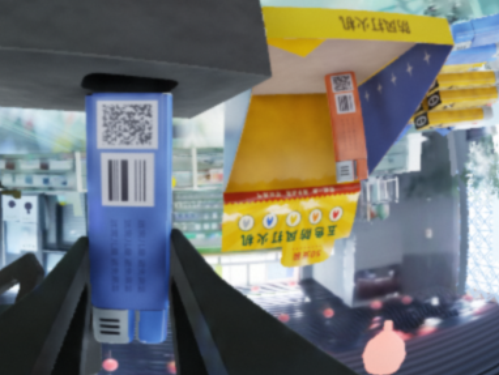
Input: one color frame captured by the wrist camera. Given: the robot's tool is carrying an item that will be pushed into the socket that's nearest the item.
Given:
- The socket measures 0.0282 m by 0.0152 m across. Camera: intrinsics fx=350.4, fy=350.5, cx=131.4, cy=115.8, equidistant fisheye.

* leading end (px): (129, 93)
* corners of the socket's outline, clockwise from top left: (86, 71), (183, 80), (164, 95), (78, 88)
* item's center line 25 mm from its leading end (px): (129, 178)
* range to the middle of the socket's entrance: 10.4 cm
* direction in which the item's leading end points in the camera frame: [-0.01, -1.00, -0.02]
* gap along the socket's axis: 2.8 mm
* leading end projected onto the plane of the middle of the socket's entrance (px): (129, 84)
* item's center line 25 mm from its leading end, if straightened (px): (129, 179)
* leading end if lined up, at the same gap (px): (129, 93)

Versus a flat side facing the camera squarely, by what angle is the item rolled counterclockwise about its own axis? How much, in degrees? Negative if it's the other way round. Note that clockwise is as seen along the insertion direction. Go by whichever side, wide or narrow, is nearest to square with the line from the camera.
+6

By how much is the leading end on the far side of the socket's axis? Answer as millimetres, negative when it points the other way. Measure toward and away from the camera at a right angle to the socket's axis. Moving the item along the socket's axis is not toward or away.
-0.1

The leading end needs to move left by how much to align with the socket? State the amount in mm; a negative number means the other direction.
0.0

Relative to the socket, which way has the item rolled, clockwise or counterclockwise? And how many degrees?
22 deg counterclockwise

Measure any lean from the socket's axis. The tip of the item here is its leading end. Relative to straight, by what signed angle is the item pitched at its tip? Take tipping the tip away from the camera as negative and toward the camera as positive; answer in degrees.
+15°

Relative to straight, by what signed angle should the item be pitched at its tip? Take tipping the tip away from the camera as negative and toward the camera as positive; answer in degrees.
-15°
